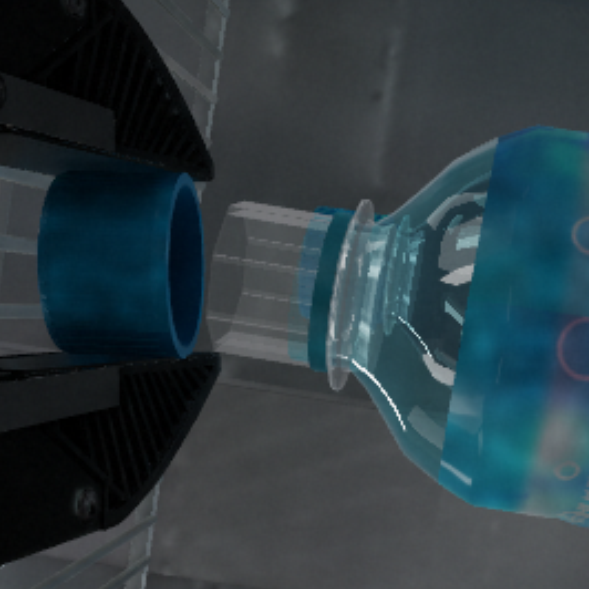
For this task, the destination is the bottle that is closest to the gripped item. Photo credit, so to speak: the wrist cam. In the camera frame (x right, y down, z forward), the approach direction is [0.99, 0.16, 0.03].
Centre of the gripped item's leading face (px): (187, 267)
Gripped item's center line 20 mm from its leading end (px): (66, 263)
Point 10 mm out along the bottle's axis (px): (169, 265)
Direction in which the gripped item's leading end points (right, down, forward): [1.00, 0.02, 0.10]
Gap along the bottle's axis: 8 mm
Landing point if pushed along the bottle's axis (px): (233, 274)
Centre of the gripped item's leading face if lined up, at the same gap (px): (182, 267)
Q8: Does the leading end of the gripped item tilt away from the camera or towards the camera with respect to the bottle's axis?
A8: Away
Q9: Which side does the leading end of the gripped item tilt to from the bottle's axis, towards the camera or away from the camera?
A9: Away
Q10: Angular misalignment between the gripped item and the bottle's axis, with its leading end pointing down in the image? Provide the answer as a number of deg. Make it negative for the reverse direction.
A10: -8
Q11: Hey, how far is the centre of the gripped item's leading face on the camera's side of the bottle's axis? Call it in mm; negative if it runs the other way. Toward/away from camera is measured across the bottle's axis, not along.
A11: -3
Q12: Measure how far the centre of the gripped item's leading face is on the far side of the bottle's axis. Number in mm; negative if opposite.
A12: 3
